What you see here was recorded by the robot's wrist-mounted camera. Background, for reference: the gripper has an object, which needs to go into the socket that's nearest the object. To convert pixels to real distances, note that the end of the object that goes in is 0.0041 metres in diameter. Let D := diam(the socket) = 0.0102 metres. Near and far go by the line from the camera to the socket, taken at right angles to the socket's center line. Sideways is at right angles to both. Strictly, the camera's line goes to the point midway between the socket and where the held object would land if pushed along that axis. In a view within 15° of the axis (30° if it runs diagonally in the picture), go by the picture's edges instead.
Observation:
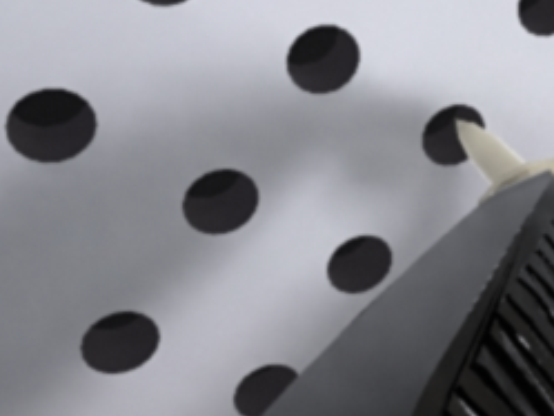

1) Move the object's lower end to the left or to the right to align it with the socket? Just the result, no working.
Left
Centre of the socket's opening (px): [453, 135]
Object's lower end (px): [455, 119]
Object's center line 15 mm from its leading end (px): [496, 162]
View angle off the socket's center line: 34°
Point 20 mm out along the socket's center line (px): [507, 196]

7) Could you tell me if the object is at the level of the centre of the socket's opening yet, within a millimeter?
Yes
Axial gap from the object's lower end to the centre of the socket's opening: 0.4 mm
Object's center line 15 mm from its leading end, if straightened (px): [495, 163]
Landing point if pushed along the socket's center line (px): [454, 118]
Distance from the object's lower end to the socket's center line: 2.9 mm
